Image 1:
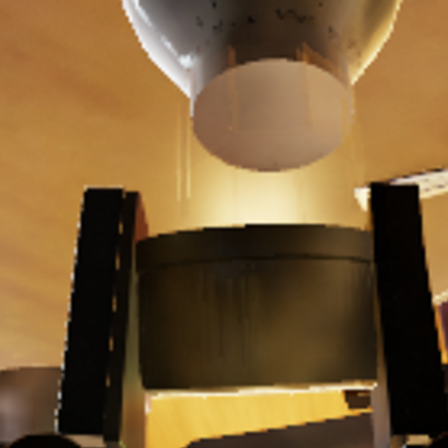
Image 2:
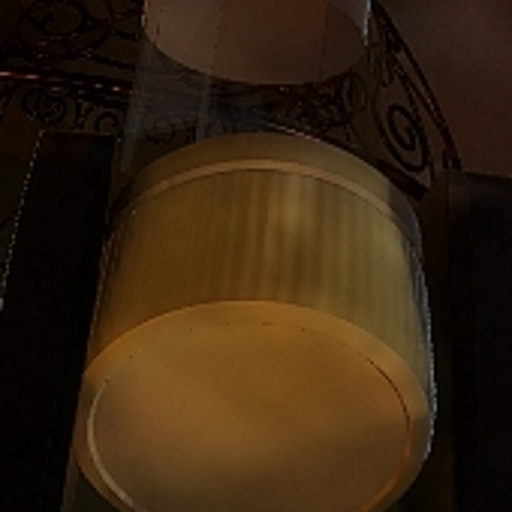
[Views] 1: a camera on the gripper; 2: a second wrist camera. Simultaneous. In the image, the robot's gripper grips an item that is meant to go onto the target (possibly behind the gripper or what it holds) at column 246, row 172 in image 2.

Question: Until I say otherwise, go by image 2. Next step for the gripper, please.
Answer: Swing the item's rear end 27 degrees away from the viewer, pivoting on its leading end. Shift the item 2.6 mm to the left. Then slide it straight on.
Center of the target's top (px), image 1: (270, 192)
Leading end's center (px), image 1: (254, 245)
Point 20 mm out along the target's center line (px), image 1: (278, 311)
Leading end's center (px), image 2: (261, 262)
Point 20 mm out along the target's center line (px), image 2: (221, 375)
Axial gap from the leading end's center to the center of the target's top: 9.1 mm
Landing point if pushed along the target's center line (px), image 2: (270, 175)
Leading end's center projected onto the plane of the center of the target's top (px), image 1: (252, 193)
